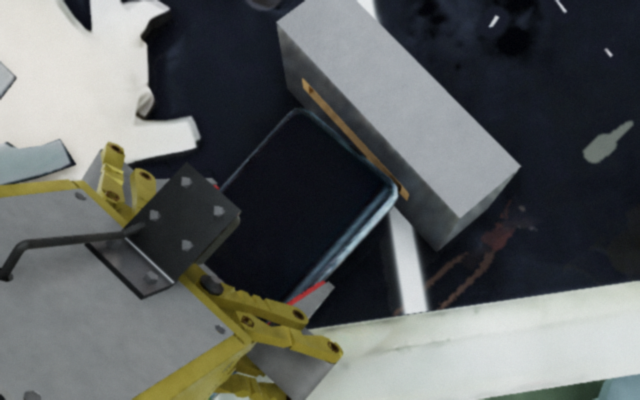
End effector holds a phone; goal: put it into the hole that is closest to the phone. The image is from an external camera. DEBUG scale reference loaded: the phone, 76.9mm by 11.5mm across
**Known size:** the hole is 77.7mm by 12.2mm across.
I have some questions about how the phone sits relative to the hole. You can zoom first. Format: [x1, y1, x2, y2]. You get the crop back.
[140, 0, 530, 390]
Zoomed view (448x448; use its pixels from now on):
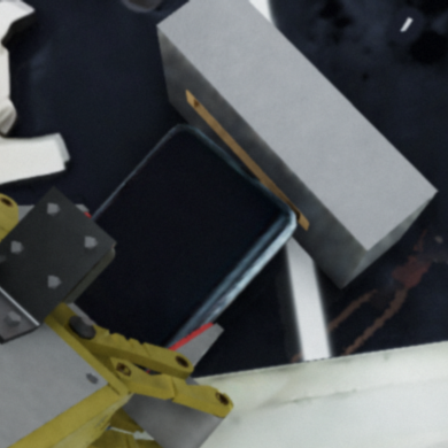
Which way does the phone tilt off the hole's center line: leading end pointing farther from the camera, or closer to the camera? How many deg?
3° closer
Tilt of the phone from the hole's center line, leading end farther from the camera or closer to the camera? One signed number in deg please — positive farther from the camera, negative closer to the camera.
-3
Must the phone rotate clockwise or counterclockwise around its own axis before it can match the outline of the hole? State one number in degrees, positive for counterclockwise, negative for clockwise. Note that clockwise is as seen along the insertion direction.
1
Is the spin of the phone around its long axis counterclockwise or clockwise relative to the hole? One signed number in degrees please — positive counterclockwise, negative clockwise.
-1
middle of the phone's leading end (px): (242,168)
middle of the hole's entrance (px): (245,158)
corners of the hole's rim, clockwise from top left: (193,97), (301,213), (298,221), (194,108)
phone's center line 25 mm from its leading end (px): (207,207)
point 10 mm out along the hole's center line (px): (229,171)
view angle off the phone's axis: 79°
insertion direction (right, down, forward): [0.77, -0.62, 0.16]
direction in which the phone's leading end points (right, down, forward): [0.67, -0.74, 0.11]
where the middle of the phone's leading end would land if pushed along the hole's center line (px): (250,162)
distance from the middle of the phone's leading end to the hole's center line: 3.4 mm
